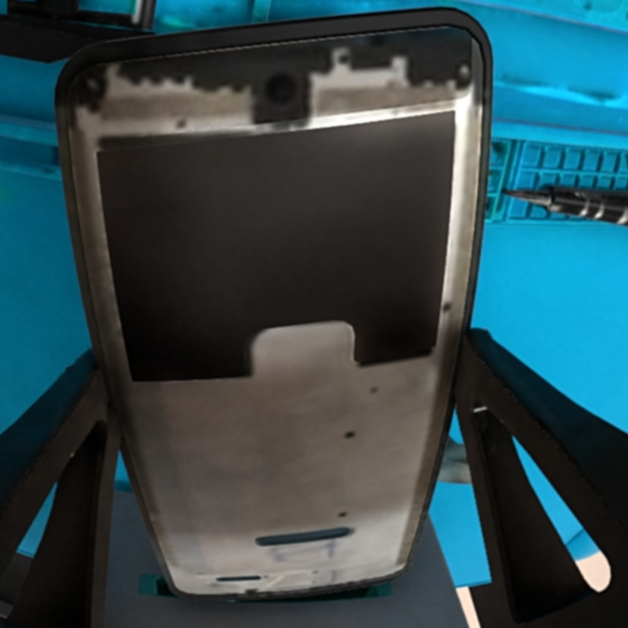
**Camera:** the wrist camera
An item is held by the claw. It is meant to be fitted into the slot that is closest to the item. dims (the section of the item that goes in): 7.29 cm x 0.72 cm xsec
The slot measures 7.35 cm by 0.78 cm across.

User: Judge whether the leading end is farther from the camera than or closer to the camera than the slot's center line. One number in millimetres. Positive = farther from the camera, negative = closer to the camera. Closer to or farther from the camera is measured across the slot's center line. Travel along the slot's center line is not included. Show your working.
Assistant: Leading end at [291, 588], slot at [267, 593]
Gap along the axis ≈ 9.7 mm
Pushed straight in, it lands at [287, 599]
Its miss has a component of 1.2 px closer to the camera
Scale that way ≈ 2.4 px/mm
Offset = 1.2 / 2.4 = 0.5 mm
Final answer: -0.5
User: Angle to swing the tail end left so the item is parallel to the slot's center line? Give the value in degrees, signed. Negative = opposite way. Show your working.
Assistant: Leading end at [291, 588]
50 mm back along its center line: [286, 515]
If it were straight, that would be at [318, 516]
The difference has a component of 31.4 px left
At about 3.98 px/mm, that's 31.4 / 3.98 = 7.9 mm
Its tail end leans asin(7.9 / 50) = 9° that way, so its leading end points right
Final answer: -9
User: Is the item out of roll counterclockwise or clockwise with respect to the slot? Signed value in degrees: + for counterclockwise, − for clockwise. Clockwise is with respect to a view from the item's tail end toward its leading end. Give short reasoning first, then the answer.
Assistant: Across its leading end, its midline runs from [188, 593] to [392, 573]
Matched to the slot, that would run from [188, 590] to [393, 575]
So it's rolled about 2° counterclockwise
Final answer: +2
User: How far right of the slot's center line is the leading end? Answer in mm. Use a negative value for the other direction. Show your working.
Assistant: Leading end at [291, 588], slot at [267, 593]
Gap along the axis ≈ 9.7 mm
Pushed straight in, it lands at [287, 599]
Its miss has a component of 20.5 px right
Scale that way ≈ 3.06 px/mm
Offset = 20.5 / 3.06 = 6.7 mm
Final answer: +6.7
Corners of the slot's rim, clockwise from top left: [155, 575], [374, 578], [378, 595], [153, 594]
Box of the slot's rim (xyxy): [153, 575, 378, 595]
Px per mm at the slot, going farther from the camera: 2.4
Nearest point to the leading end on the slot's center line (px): [271, 582]
